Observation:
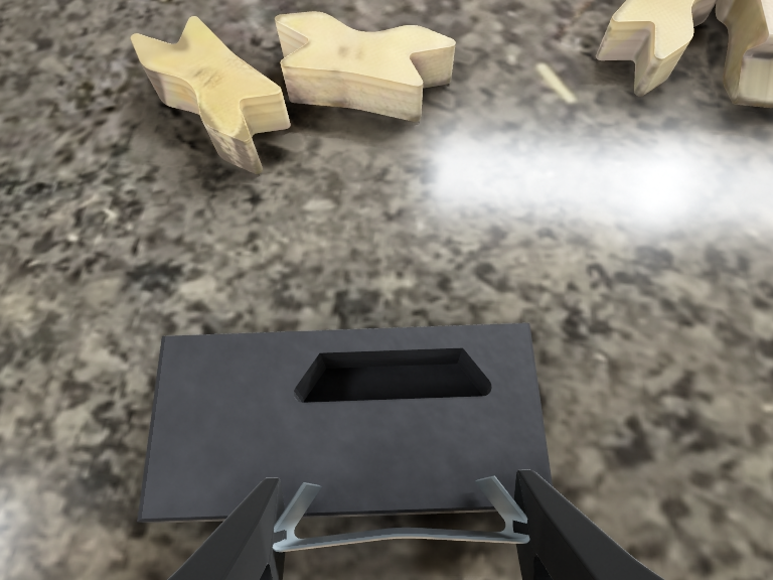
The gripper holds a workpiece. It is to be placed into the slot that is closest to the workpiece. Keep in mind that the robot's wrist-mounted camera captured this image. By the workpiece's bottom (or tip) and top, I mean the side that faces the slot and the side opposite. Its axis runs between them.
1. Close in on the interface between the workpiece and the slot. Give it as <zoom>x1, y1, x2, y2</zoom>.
<zoom>300, 200, 680, 580</zoom>
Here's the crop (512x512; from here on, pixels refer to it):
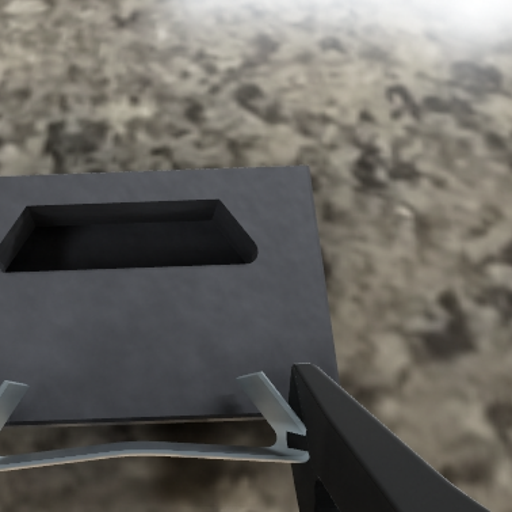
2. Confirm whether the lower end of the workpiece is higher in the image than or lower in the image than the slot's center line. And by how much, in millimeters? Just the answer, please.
lower, 30.6 mm
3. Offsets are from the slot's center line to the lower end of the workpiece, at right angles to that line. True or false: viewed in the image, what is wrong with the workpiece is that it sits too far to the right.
True
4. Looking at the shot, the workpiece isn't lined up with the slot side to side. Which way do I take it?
Left
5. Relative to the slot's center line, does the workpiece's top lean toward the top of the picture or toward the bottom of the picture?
down
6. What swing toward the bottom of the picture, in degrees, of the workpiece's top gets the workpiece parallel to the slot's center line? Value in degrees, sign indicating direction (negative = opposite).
-3
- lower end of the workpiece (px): (133, 418)
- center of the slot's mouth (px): (124, 234)
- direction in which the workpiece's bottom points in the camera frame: [0.01, 0.35, 0.94]
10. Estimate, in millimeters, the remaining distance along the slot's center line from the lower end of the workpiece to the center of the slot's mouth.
Unclear when looking along the axis: roughly 0 to 15 mm. A look from the side would help.
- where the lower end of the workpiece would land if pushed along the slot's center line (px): (133, 418)
